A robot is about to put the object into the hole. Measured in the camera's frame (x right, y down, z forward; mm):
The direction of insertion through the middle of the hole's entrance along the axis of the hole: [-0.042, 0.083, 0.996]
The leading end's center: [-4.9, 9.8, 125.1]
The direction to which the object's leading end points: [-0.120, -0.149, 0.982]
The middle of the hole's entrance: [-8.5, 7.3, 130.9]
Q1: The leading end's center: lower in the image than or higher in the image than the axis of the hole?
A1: lower
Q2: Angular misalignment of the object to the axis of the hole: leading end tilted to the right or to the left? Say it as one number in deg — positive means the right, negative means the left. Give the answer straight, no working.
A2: -5
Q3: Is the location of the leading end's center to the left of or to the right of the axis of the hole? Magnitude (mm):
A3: 3.4 mm right
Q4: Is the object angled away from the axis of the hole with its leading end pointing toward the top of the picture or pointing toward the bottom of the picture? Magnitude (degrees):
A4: 13° up
